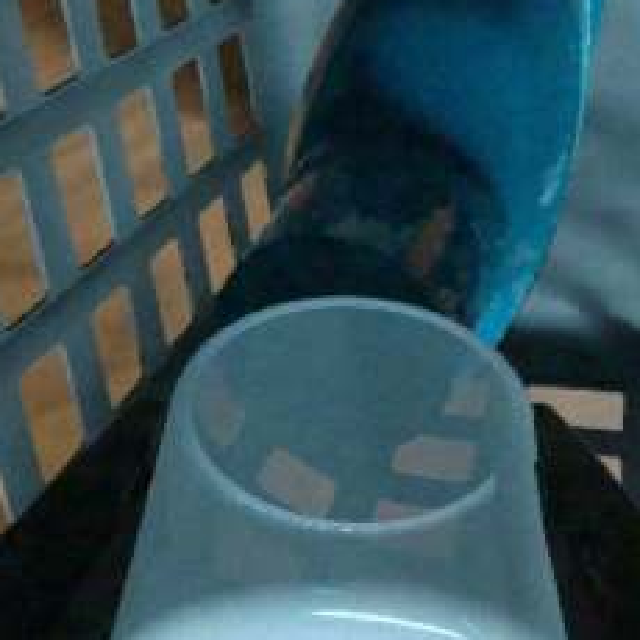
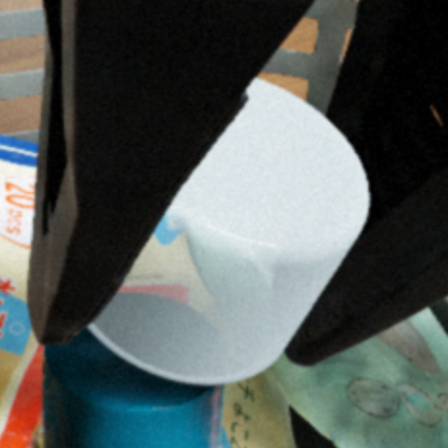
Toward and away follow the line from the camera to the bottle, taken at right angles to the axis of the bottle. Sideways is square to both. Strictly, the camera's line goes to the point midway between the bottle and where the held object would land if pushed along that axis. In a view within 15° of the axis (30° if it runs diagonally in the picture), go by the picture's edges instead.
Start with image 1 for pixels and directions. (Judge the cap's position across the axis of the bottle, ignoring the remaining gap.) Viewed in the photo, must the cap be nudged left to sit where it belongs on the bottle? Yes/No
Yes

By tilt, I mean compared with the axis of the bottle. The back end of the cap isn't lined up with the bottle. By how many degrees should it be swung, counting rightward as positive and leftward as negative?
-17°

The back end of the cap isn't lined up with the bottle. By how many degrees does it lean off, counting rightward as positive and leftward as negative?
+17°

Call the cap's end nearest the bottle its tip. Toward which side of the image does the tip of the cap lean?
Left

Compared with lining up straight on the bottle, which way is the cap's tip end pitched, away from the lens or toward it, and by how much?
Toward the lens, 7°

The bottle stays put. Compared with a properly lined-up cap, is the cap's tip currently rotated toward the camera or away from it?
The tip is rotated 7° toward the camera.

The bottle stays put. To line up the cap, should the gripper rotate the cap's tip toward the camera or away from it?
Rotate the tip 7° away from the camera.
